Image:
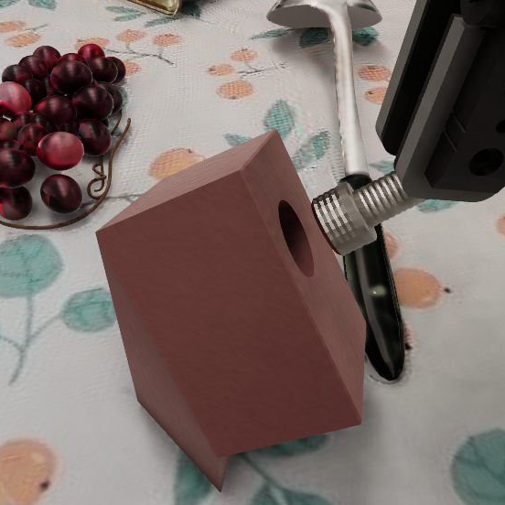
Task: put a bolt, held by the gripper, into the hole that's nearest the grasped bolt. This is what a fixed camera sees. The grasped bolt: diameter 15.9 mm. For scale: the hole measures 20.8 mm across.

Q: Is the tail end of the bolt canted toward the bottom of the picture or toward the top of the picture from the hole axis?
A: Up
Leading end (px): (325, 228)
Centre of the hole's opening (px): (296, 238)
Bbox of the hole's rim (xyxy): [278, 199, 314, 278]
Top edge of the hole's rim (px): (282, 199)
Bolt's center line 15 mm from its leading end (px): (381, 200)
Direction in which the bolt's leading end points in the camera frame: [-0.83, 0.46, 0.31]
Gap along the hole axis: 7.8 mm
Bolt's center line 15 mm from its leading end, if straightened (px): (384, 207)
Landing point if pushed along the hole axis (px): (296, 239)
